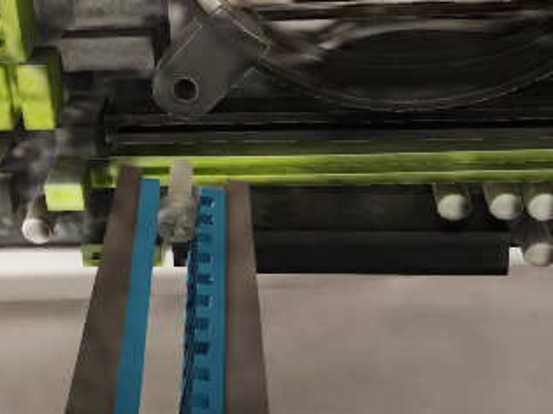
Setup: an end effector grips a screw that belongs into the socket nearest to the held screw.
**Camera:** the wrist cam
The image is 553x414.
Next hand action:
Swing the screw's rear end 5.2° to the left and 5.2° nearer to the camera, pivoting on its leading end. Shift the screw 2.4 mm to the left and 9.4 mm nearer to the camera. Then guide it straight in.
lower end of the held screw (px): (181, 166)
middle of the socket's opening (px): (185, 89)
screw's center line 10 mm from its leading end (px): (178, 204)
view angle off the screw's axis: 38.0°
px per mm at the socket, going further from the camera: 5.0
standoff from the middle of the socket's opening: 10.3 mm
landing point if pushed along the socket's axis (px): (187, 137)
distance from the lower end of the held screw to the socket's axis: 9.7 mm
